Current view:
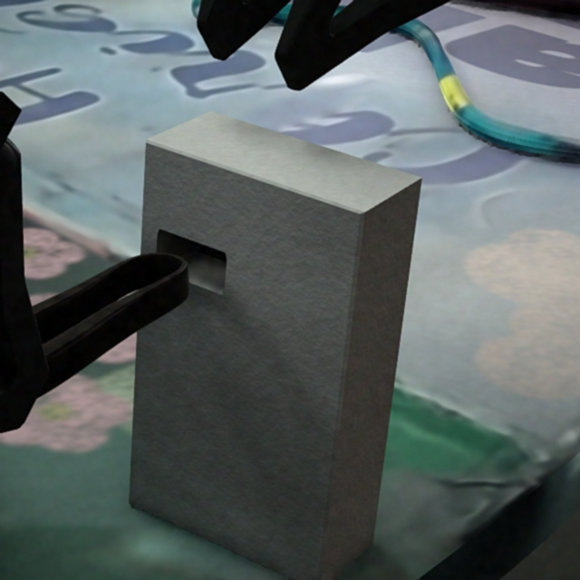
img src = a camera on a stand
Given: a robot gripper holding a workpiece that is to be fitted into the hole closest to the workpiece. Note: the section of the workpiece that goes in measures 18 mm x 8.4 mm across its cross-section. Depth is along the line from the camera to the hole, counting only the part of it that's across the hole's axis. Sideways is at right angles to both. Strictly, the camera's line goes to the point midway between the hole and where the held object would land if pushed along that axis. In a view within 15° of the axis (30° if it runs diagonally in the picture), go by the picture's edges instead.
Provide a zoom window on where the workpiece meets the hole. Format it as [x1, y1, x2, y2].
[0, 160, 320, 480]
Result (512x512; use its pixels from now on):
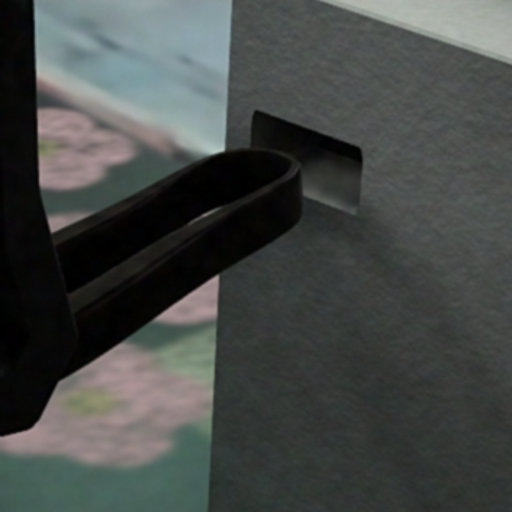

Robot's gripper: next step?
Twist the workpiece 7 degrees clockwise, as seen from its tail end. Then guide it straight in.

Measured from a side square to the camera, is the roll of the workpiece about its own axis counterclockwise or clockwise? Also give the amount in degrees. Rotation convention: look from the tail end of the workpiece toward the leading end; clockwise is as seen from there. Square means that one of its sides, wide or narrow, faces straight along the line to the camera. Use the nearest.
34 degrees clockwise

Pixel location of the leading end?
(280, 174)

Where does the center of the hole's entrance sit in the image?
(305, 162)

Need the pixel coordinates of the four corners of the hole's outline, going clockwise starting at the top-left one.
(252, 108), (363, 148), (358, 216), (248, 175)

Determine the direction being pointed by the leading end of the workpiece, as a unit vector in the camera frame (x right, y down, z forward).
[0.53, -0.34, 0.77]

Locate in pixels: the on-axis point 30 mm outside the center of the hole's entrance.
(184, 229)

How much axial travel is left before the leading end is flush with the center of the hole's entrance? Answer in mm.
6 mm

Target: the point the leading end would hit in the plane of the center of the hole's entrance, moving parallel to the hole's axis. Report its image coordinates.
(305, 160)

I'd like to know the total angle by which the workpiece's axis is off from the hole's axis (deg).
0
